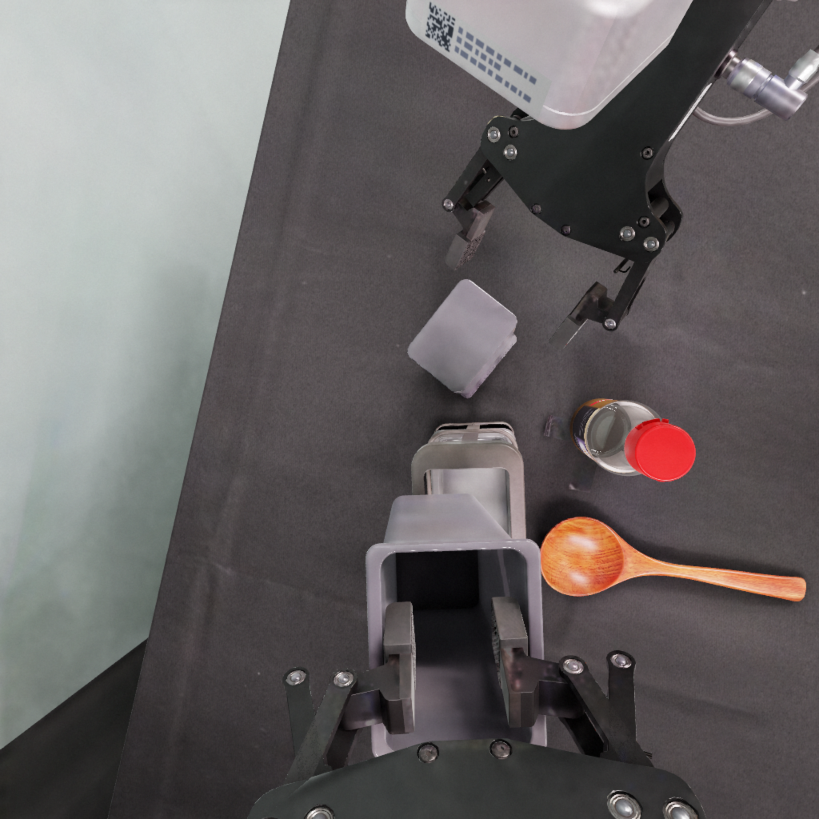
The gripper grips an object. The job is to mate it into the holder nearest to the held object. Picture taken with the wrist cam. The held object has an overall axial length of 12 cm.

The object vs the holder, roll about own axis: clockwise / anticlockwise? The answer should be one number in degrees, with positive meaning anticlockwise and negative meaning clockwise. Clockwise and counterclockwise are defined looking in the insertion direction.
0
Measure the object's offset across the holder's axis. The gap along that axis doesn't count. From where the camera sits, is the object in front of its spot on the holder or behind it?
behind
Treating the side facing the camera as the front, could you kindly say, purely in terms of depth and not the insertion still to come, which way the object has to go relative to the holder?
Toward the front
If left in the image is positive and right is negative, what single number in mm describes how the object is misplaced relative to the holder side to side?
+12.6 mm
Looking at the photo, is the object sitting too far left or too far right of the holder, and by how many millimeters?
Too far left, 12.6 mm
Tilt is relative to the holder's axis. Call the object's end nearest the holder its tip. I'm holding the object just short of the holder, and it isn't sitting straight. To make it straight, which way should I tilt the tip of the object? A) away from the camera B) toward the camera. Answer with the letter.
B
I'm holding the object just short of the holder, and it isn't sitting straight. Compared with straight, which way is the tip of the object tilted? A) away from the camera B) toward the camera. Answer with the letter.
A
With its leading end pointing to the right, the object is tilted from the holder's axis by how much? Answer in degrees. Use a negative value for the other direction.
-7
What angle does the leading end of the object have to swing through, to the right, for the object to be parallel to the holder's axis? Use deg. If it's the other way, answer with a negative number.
7
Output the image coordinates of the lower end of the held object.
[436, 552]
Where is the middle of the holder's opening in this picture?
[467, 526]
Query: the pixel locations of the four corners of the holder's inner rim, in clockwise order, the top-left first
[422, 469], [509, 467], [513, 584], [427, 583]
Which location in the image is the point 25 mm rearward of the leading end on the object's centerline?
[439, 565]
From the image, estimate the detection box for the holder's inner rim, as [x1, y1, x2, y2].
[422, 467, 513, 584]
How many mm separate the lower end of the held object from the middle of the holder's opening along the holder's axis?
Hard to tell from nearly end-on: about 11 to 43 mm. A look from the side would settle it.
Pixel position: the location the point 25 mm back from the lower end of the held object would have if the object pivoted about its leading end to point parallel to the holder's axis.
[431, 568]
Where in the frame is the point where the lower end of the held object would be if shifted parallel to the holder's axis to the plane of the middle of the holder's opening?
[439, 541]
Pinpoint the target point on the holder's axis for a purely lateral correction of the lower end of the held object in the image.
[466, 536]
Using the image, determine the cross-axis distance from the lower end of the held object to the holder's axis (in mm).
17.2
